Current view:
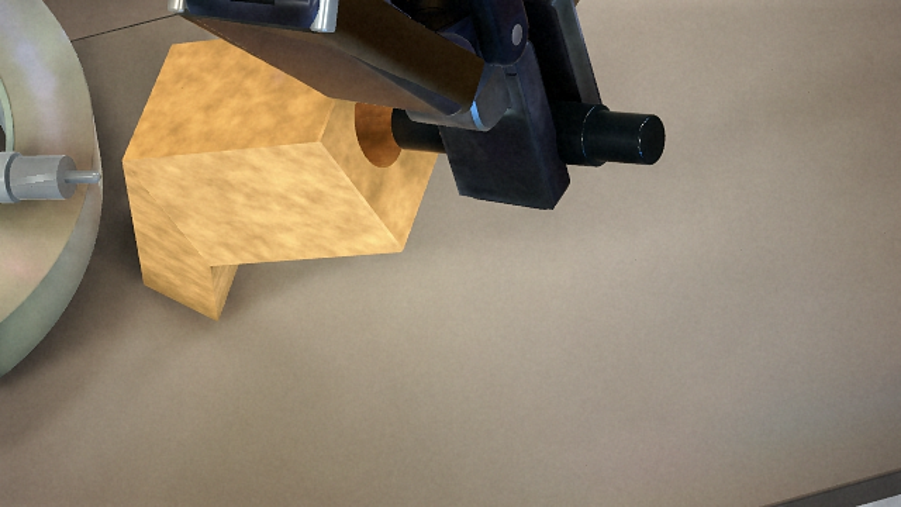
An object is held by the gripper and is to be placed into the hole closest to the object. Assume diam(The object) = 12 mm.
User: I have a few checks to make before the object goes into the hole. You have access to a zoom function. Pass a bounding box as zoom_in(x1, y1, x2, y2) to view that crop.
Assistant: zoom_in(280, 0, 580, 300)
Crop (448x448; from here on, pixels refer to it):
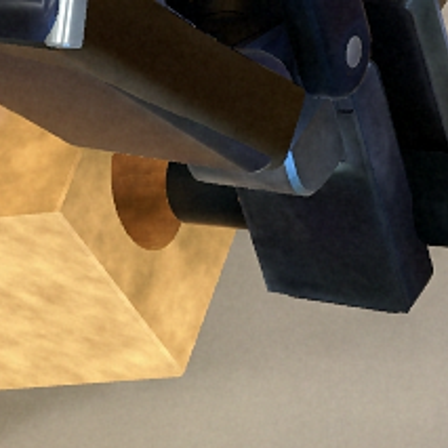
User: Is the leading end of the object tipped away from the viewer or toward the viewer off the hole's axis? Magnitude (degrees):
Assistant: Away, 2.6 degrees
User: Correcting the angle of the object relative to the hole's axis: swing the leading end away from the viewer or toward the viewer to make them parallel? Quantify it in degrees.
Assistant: Toward, 2.6 degrees
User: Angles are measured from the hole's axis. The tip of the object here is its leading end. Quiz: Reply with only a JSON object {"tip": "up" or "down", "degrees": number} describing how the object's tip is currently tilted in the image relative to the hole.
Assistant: {"tip": "up", "degrees": 8.3}
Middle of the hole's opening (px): (148, 183)
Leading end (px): (190, 179)
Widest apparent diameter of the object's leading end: 91 px
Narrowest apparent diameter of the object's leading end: 52 px
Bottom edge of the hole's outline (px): (155, 251)
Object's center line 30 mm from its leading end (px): (381, 194)
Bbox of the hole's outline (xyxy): [110, 115, 185, 251]
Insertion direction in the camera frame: [-0.84, 0.06, 0.54]
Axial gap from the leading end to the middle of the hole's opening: 7 mm
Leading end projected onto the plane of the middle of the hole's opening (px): (149, 183)
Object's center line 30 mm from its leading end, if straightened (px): (385, 160)
